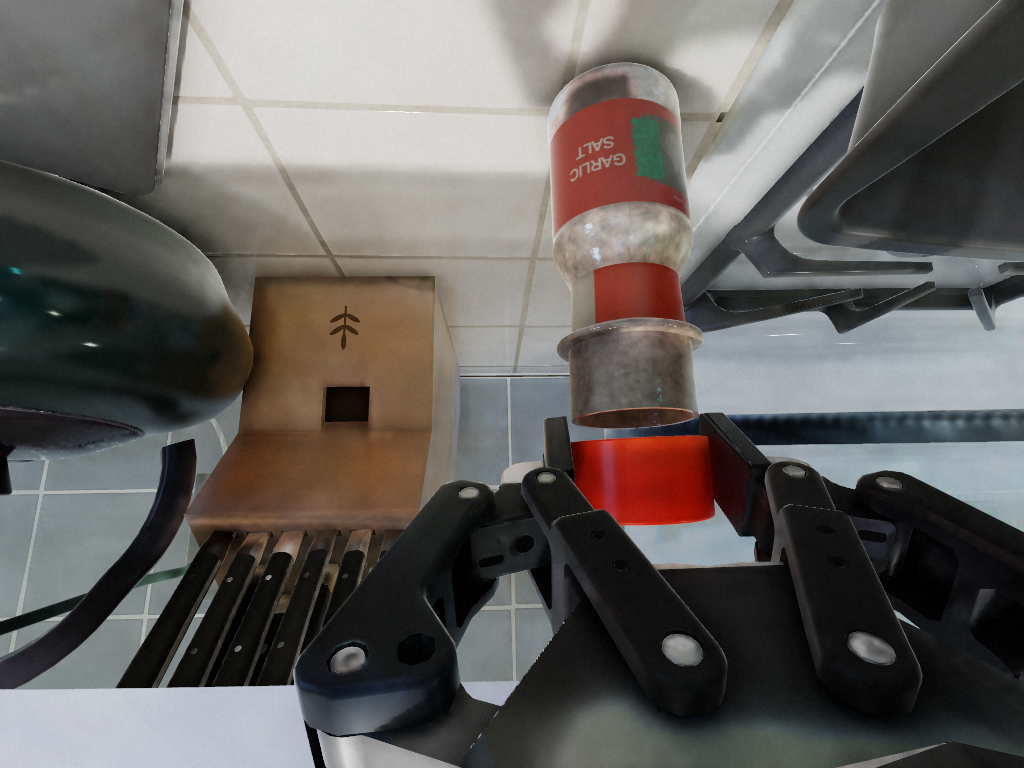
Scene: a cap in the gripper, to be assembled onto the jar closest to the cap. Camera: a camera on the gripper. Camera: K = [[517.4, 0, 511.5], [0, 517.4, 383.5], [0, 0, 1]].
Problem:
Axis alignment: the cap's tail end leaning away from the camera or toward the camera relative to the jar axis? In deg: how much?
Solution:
away, 5°
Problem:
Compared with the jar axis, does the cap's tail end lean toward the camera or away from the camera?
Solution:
away
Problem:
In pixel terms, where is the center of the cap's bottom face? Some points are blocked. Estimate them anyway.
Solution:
x=635, y=439
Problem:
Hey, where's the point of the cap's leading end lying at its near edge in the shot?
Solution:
x=635, y=437
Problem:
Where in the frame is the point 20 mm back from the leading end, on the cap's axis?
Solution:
x=640, y=505
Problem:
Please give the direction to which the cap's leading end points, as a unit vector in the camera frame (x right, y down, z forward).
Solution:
[-0.04, -0.99, 0.15]
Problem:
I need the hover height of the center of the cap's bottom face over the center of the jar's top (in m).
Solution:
0.0055 m
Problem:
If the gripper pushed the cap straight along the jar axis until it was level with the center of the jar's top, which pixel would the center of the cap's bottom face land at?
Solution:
x=633, y=422
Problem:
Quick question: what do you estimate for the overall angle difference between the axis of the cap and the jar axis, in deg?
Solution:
5°
